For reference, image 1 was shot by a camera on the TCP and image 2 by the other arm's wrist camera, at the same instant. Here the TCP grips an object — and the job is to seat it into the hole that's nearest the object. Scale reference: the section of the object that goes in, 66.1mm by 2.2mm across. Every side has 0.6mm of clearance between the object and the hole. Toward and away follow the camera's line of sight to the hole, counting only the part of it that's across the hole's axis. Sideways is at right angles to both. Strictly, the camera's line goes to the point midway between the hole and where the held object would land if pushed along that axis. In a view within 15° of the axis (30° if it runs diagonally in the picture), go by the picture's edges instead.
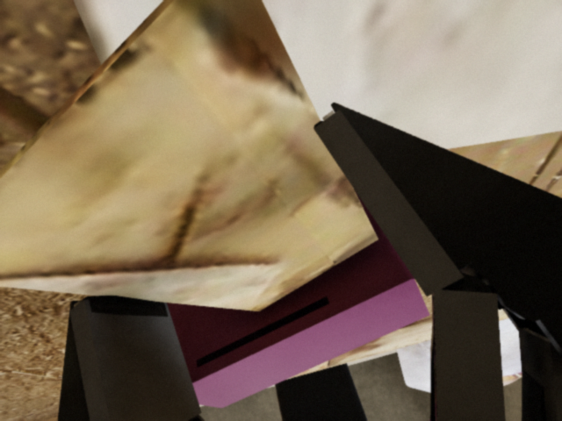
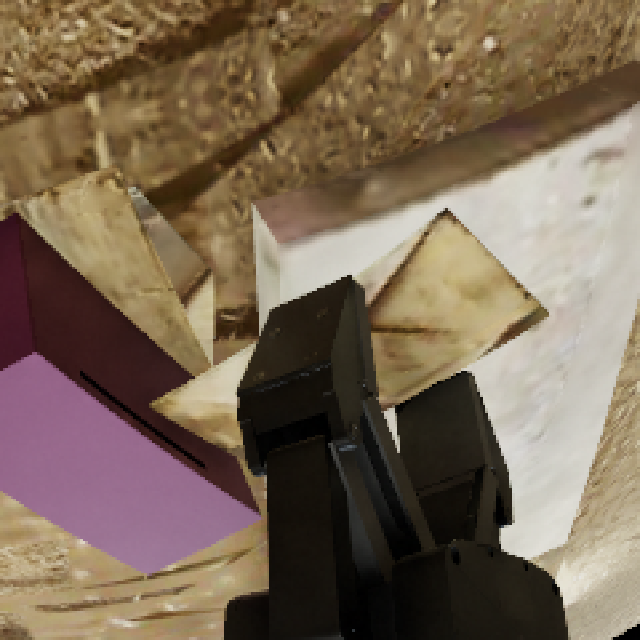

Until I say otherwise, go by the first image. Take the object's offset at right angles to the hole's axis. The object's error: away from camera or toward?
Toward the camera.
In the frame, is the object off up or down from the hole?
up
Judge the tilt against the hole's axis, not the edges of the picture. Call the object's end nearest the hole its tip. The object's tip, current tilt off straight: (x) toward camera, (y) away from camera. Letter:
y
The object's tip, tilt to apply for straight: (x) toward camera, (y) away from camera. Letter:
x
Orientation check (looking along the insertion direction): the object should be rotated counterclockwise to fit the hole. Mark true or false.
False
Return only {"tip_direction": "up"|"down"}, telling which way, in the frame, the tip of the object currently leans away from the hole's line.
{"tip_direction": "up"}
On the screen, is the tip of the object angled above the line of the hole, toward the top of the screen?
Yes
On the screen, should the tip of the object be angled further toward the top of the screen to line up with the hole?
No
